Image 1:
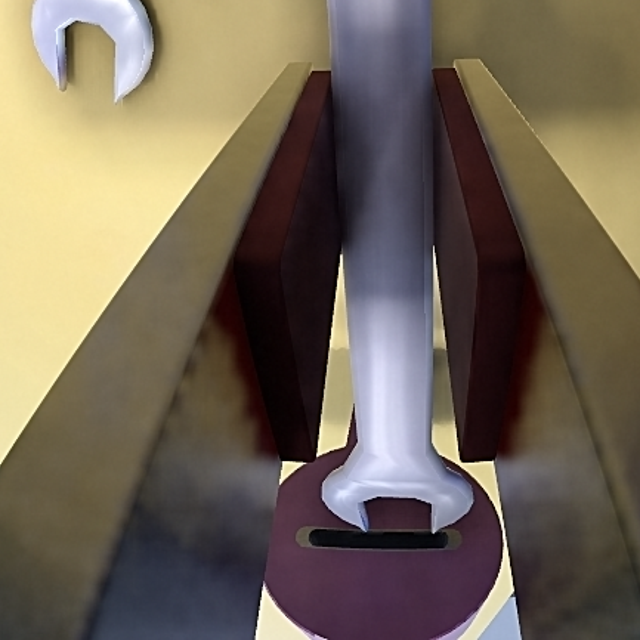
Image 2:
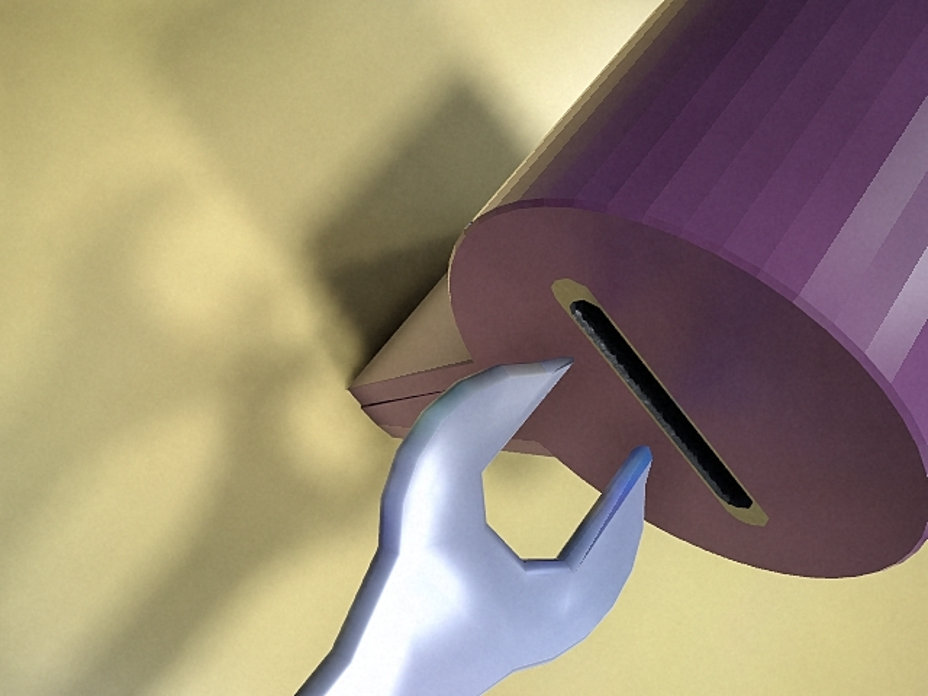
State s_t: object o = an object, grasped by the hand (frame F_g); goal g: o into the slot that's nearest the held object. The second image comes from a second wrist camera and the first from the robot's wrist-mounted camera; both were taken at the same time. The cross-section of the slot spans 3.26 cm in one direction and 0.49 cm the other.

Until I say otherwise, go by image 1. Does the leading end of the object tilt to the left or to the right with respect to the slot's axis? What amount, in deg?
left, 1 degree
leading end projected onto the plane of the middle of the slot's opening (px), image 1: [399, 533]
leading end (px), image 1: [399, 528]
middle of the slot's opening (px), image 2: [663, 409]
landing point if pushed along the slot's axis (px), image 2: [626, 379]
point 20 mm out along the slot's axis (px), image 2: [566, 553]
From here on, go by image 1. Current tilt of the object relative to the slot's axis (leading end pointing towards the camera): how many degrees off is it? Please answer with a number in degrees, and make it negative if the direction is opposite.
6
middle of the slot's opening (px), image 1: [378, 540]
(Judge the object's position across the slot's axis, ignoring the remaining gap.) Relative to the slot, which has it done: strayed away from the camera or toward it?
away
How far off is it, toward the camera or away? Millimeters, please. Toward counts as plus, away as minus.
-1.5 mm
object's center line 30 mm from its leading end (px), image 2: [432, 622]
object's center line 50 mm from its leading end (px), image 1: [395, 408]
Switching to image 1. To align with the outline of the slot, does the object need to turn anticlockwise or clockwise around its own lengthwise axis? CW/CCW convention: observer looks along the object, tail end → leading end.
anticlockwise
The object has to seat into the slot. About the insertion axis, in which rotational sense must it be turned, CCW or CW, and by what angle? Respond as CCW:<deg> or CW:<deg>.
CCW:3
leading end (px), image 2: [610, 402]
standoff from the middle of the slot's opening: 3.5 mm
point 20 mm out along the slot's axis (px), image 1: [374, 512]
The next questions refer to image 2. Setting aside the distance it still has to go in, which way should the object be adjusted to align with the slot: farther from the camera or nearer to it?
Farther
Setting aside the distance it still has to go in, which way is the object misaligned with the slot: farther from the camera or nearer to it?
Nearer
